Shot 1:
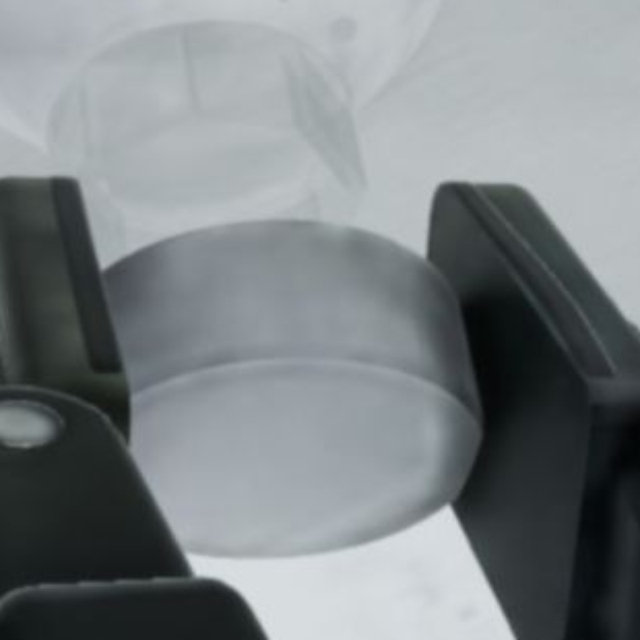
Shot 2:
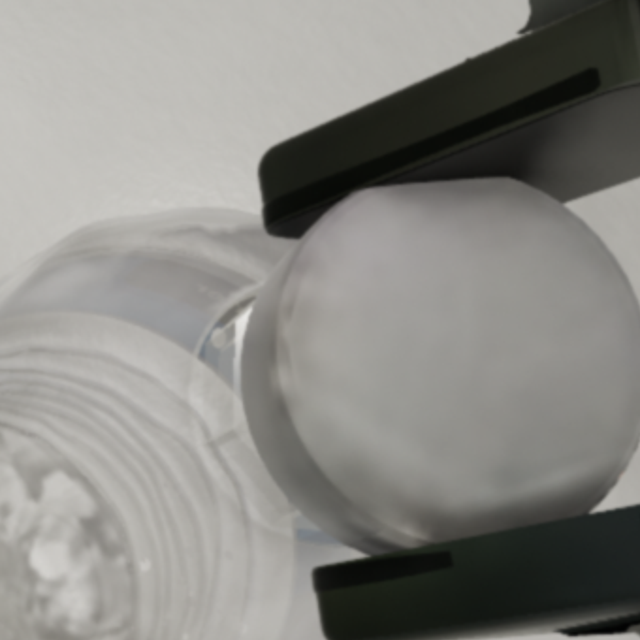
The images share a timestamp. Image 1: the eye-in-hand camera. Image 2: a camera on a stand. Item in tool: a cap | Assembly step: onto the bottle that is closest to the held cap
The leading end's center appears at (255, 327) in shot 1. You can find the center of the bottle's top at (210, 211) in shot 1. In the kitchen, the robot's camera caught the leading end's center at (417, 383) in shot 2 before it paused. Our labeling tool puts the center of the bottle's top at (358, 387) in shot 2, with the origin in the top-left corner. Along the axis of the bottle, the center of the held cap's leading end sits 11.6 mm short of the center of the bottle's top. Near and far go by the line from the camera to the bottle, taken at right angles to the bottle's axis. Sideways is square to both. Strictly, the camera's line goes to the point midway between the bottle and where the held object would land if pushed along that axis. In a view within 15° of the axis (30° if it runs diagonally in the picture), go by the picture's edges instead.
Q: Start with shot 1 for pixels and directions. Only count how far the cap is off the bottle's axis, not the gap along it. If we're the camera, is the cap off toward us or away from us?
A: away from us
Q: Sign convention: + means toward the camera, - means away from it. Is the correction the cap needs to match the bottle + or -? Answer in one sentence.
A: The correction is +.
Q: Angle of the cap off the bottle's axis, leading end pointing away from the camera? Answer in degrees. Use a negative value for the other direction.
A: -7
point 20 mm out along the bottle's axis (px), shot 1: (240, 415)
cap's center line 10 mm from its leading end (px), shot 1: (271, 445)
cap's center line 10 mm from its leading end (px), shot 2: (458, 358)
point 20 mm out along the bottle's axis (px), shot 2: (461, 333)
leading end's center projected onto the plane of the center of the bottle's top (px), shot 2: (360, 412)
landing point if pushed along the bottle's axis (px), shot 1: (237, 213)
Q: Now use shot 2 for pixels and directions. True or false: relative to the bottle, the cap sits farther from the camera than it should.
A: False
